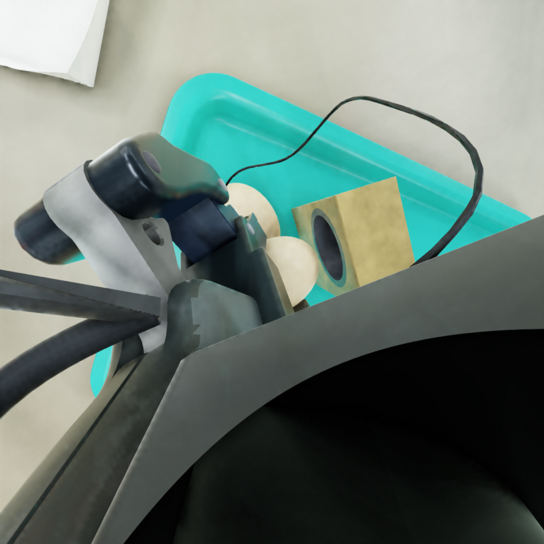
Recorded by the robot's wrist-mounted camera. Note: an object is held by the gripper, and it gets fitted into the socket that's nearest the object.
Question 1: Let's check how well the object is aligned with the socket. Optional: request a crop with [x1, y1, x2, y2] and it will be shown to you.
[260, 160, 390, 290]
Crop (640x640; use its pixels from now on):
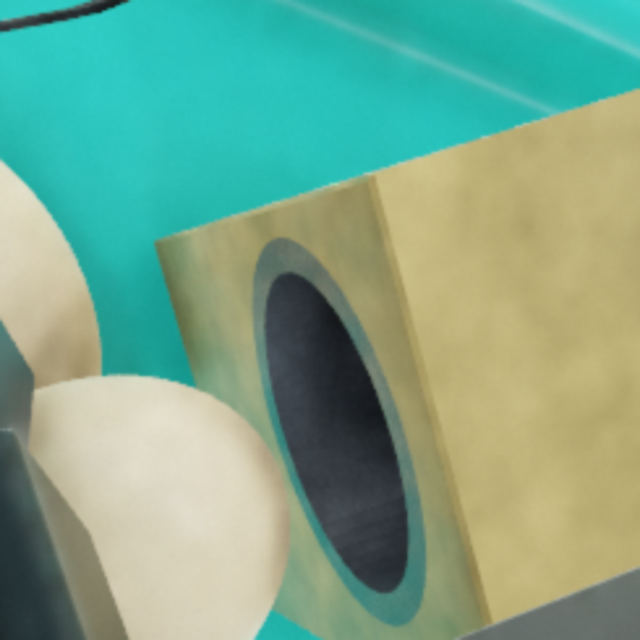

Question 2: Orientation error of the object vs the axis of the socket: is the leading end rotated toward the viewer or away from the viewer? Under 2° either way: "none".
Toward

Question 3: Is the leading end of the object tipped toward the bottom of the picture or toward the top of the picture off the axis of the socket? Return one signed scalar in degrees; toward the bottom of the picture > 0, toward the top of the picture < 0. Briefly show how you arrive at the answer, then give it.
Leading end at (267, 452)
20 mm back along its center line: (124, 537)
If it were straight, that would be at (110, 504)
The difference has a component of 36.0 px toward the bottom of the picture
At about 8.44 px/mm, that's 36.0 / 8.44 = 4.3 mm
Its back end leans asin(4.3 / 20) = 12° that way, so its leading end points toward the top of the picture
So: -12

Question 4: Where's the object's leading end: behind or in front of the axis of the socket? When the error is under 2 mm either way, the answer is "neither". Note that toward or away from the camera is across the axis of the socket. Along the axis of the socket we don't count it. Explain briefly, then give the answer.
Leading end at (267, 452), socket at (331, 435)
Gap along the axis ≈ 10.8 mm
Pushed straight in, it lands at (350, 424)
Its miss has a component of 21.8 px toward the viewer
Scale that way ≈ 2.51 px/mm
Offset = 21.8 / 2.51 = 8.7 mm
So: In front
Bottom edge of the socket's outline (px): (384, 593)
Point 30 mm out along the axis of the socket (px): (108, 510)
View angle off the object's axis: 78°
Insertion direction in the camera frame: [0.94, -0.32, 0.10]
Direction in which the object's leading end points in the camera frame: [0.86, -0.51, 0.05]
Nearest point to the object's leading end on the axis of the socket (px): (251, 461)
